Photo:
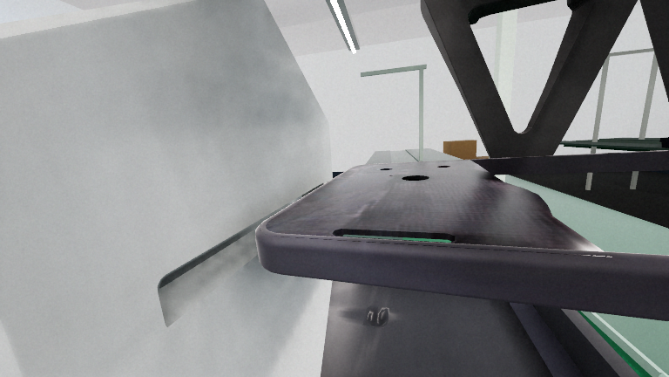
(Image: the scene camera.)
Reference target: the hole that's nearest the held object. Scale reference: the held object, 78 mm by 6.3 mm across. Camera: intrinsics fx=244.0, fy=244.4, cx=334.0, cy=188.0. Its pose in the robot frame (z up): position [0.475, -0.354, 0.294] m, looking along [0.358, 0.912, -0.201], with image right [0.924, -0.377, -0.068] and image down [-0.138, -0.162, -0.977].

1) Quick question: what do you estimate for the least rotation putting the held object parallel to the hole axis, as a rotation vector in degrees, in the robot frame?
[1, 1, 3]

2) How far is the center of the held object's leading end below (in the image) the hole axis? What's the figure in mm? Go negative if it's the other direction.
-8.3

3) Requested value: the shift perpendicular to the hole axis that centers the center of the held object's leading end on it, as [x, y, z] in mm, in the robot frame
[-3.9, -4.9, -6.8]

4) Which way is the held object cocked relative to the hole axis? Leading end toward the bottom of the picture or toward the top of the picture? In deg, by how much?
0 degrees

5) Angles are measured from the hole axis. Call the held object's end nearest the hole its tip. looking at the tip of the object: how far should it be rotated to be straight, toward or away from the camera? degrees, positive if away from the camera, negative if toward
-3°

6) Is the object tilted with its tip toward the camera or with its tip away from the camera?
It's tilted 3° with its tip away from the camera.

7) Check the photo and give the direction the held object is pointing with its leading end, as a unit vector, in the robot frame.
[-0.75, 0.66, -0.02]

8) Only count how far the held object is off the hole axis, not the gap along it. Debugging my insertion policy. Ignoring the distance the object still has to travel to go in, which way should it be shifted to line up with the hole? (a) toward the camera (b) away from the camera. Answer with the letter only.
a

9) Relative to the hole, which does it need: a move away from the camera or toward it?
toward

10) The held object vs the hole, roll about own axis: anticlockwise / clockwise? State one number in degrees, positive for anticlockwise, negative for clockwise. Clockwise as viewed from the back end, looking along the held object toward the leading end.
2

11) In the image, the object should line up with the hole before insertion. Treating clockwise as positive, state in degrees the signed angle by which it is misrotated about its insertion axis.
-2°

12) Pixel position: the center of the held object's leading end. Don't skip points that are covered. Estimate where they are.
[323, 192]

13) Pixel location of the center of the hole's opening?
[283, 219]

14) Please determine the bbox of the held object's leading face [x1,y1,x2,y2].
[248, 166, 352, 258]

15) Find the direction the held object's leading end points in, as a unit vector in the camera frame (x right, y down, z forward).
[-0.94, 0.01, 0.34]

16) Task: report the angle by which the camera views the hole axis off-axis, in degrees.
62

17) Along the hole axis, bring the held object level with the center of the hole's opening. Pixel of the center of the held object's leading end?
[290, 193]

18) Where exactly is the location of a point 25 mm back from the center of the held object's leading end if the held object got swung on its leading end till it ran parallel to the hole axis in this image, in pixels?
[406, 192]
